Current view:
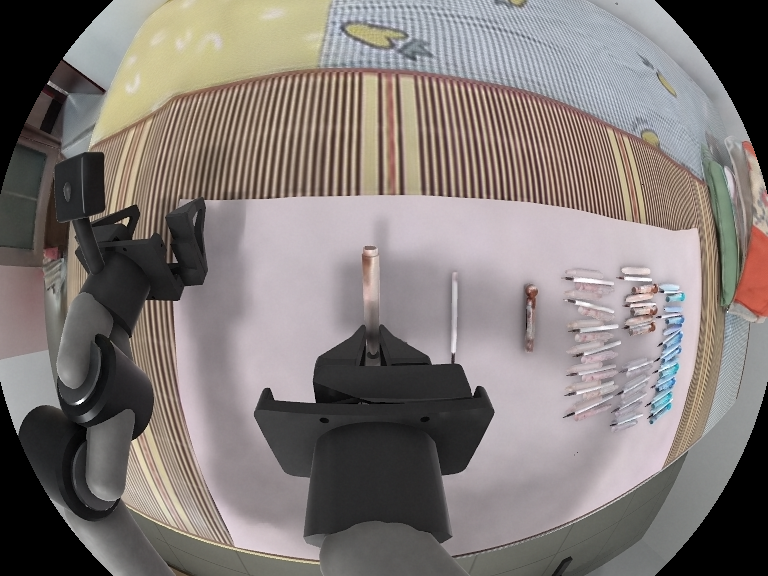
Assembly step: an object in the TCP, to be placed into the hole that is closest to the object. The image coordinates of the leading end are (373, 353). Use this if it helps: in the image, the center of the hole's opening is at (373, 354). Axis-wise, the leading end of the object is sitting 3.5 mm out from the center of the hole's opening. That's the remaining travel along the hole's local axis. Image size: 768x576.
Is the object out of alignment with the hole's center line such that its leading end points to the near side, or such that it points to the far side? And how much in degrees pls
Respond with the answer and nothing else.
1.9° to the far side

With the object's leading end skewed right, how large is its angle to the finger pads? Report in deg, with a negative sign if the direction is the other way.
1.4

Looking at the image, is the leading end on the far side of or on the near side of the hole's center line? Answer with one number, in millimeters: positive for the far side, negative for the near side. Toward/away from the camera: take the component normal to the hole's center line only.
-3
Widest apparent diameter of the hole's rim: 13 px
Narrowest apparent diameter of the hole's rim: 8 px
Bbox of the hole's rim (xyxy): [366, 350, 380, 359]
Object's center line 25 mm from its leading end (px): (372, 327)
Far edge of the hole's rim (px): (373, 350)
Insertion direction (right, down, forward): [0.00, 0.90, 0.44]
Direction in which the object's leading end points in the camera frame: [0.00, 0.89, 0.46]
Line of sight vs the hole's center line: 50.2°
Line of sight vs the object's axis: 48.6°
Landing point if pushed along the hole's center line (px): (373, 356)
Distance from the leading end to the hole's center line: 3 mm
